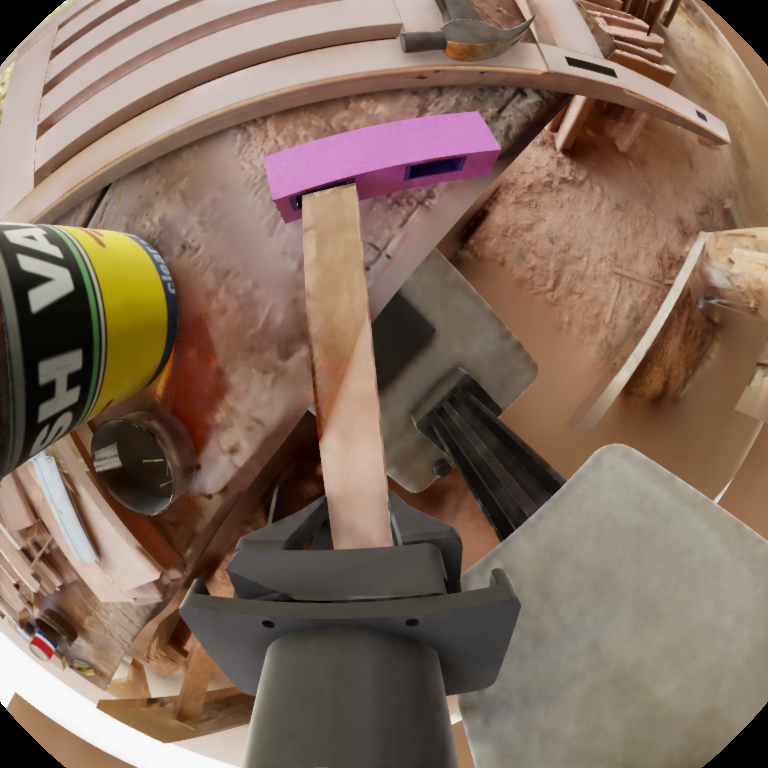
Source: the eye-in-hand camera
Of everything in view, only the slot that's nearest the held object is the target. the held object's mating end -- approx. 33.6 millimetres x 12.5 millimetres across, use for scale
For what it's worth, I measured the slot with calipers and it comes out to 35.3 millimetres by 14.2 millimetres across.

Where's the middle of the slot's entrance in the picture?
(323, 194)
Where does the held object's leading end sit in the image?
(330, 193)
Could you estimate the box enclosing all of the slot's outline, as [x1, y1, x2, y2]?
[293, 180, 351, 208]
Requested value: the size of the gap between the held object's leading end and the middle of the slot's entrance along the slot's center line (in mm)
3.2 mm
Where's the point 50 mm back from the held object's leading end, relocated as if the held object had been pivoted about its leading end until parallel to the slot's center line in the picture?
(351, 261)
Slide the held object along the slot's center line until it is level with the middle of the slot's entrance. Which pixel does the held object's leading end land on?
(329, 189)
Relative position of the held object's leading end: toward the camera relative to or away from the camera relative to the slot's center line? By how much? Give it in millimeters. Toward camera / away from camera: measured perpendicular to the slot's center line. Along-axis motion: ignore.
Toward, 3.7 mm
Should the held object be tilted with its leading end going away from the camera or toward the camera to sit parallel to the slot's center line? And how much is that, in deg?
Toward, 1 degree
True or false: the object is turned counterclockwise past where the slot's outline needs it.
True
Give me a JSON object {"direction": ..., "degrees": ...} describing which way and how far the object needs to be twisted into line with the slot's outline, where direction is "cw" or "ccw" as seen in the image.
{"direction": "cw", "degrees": 6}
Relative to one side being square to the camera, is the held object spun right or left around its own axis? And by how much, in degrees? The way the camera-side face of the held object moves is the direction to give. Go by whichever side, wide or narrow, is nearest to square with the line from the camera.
Left, 12 degrees
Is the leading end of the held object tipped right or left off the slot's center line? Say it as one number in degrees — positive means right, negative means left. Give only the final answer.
+11
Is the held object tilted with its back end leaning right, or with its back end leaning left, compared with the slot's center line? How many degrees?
Left, 11 degrees
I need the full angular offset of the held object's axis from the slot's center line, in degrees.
11 degrees
